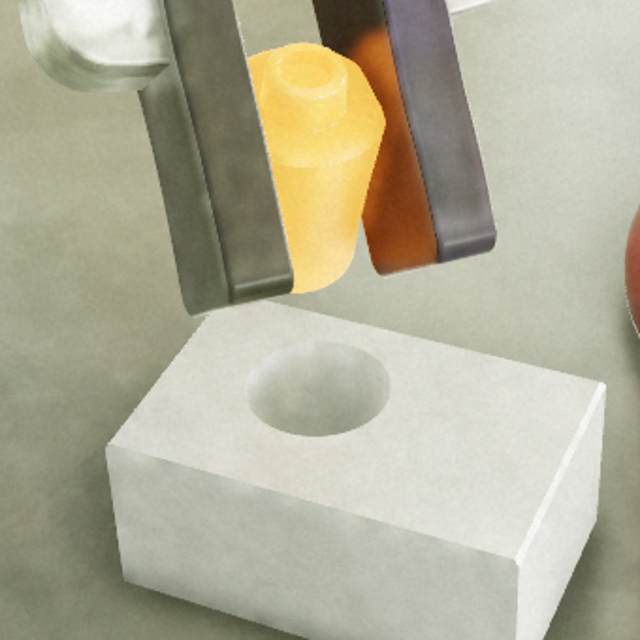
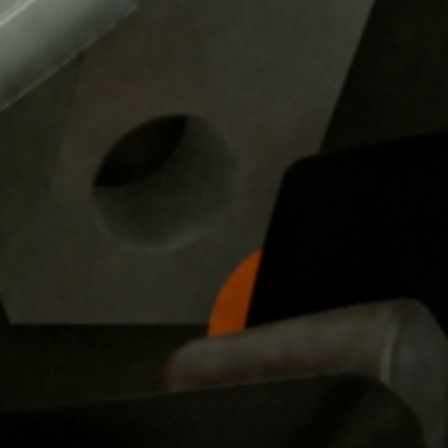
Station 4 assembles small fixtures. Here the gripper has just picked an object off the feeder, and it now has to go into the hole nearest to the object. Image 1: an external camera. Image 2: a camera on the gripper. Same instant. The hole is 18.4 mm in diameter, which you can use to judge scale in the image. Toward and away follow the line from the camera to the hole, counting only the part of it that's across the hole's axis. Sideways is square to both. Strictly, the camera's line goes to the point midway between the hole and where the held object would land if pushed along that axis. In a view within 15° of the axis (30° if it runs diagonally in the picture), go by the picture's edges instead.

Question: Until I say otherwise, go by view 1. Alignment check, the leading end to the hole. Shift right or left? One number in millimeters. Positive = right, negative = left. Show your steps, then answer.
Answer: Leading end at (288, 242), hole at (318, 387)
Gap along the axis ≈ 23.8 mm
Pushed straight in, it lands at (297, 396)
Its miss has a component of 20.8 px left
Scale that way ≈ 7.97 px/mm
Offset = 20.8 / 7.97 = 2.6 mm
Final answer: +2.6

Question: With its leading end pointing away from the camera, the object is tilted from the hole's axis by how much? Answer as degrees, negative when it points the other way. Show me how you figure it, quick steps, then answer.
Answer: Leading end at (288, 242)
20 mm back along its center line: (300, 123)
If it were straight, that would be at (280, 96)
The difference has a component of 22.4 px toward the camera
At about 4.76 px/mm, that's 22.4 / 4.76 = 4.7 mm
Its rear end leans asin(4.7 / 20) = 14° that way, so its leading end points away from the camera
Final answer: +14

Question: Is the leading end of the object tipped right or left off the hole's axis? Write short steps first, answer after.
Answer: Leading end at (288, 242)
20 mm back along its center line: (300, 123)
If it were straight, that would be at (280, 96)
The difference has a component of 19.3 px right
At about 9.08 px/mm, that's 19.3 / 9.08 = 2.1 mm
Its rear end leans asin(2.1 / 20) = 6° that way, so its leading end points left
Final answer: Left

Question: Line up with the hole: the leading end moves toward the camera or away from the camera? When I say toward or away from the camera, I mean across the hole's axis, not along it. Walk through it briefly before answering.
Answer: View 1: leading end at (288, 242), hole at (318, 387)
View 2: leading end at (271, 313), hole at (167, 185)
Let g be the gap along the axis, d the offset away from view 1's camera, and s the offset to the right in view 1
s ≈ -2.6 mm
In view 1 it looks 17.1 mm out along the axis: 0.76 g + 0.65 d = 17.1
In view 2 it looks 0.4 mm across the axis (right is positive): -0.93 d + 0.38 s = 0.4
Solving: g = 23.8 mm, d = -1.5 mm
Final answer: Away
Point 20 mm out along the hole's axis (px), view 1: (311, 259)
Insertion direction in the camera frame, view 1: [0.05, 0.81, 0.58]
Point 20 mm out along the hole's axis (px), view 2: (238, 278)
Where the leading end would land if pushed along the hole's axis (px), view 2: (183, 199)

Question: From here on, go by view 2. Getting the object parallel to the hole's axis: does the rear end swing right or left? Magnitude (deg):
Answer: Left, 15°
